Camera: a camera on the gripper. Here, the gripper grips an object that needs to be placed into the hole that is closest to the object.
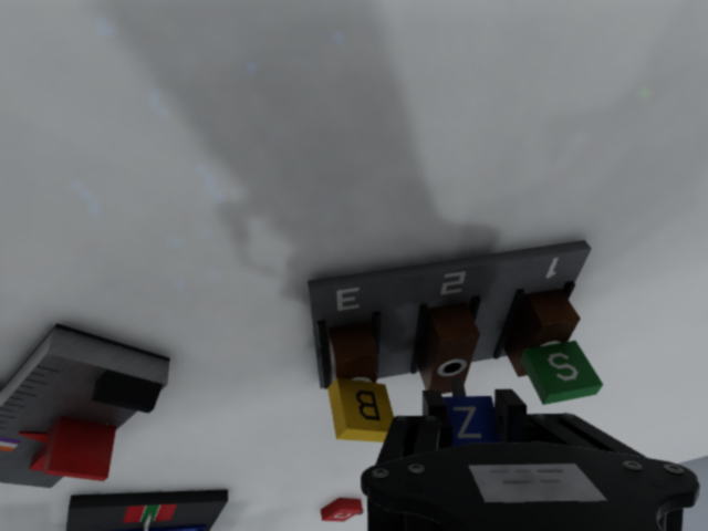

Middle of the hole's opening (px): x=452, y=367
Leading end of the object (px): x=456, y=379
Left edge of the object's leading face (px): x=450, y=380
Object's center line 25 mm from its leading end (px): x=466, y=431
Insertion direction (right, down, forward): [-0.19, -0.71, 0.68]
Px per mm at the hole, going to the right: 2.2
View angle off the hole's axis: 62°
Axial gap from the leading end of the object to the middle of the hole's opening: 5.0 mm
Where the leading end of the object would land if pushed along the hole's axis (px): x=452, y=370
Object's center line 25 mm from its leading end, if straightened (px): x=476, y=430
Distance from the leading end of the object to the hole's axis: 2.1 mm
